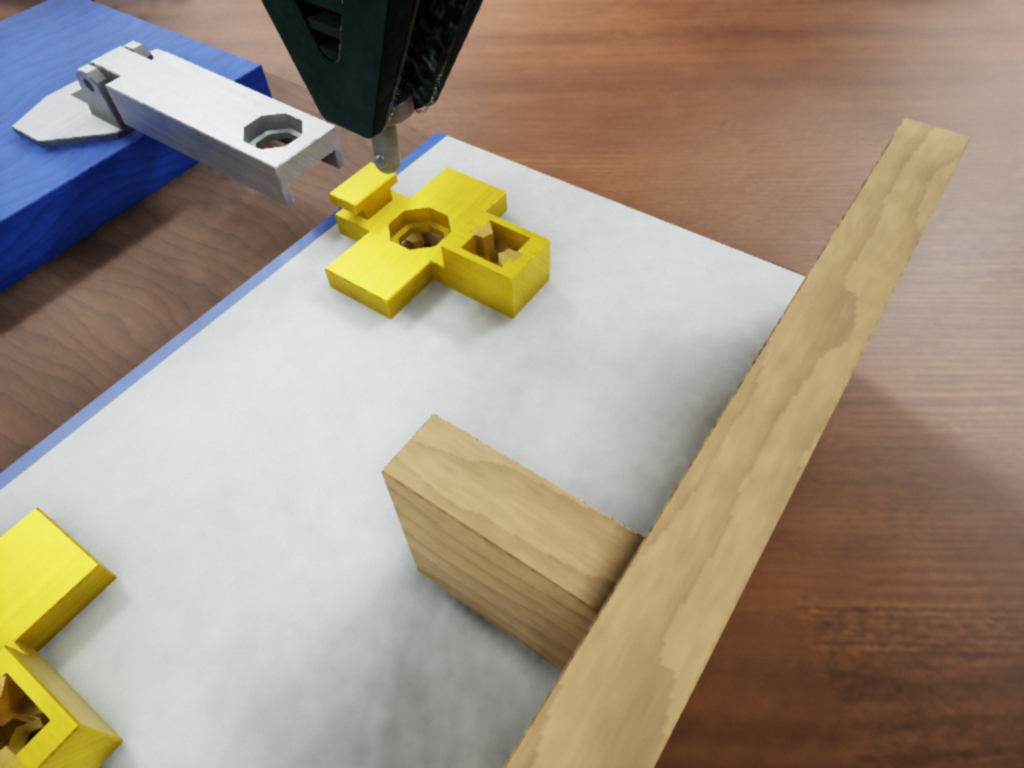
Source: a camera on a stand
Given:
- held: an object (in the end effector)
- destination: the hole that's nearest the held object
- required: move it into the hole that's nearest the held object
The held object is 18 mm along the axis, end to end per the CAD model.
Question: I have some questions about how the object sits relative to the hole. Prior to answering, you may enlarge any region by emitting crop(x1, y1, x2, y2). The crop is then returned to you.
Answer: crop(270, 130, 480, 340)
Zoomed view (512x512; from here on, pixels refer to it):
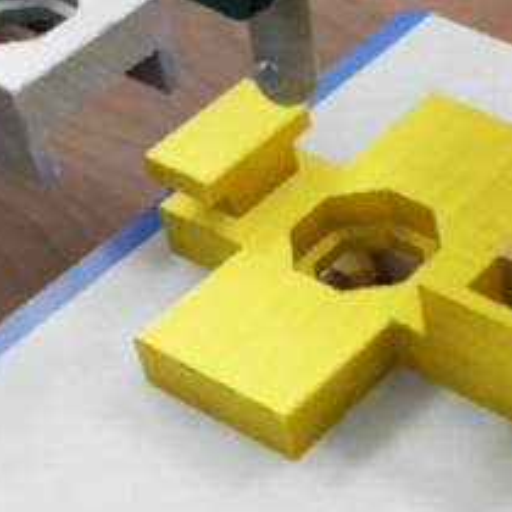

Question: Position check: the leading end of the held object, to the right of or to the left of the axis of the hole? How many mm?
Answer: Left, 5 mm

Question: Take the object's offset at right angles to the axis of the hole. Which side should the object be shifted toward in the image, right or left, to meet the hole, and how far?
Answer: Right, 5 mm

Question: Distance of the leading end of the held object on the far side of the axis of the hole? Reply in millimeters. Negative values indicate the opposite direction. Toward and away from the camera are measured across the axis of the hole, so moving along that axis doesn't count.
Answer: 3

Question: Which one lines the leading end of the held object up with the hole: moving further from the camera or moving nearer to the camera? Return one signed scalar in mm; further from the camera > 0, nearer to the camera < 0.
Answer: -3

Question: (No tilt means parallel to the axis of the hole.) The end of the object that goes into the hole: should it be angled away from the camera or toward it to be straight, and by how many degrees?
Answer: Away from the camera, 4°

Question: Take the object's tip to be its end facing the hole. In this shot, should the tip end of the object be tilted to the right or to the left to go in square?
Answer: It should be tilted to the right.
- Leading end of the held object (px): (290, 97)
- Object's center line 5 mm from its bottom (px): (283, 49)
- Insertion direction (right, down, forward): [0.03, 0.60, 0.80]
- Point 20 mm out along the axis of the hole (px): (334, 71)
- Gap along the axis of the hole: 16 mm
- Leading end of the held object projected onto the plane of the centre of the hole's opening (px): (316, 225)
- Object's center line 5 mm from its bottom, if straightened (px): (280, 51)
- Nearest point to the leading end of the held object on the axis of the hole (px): (341, 110)
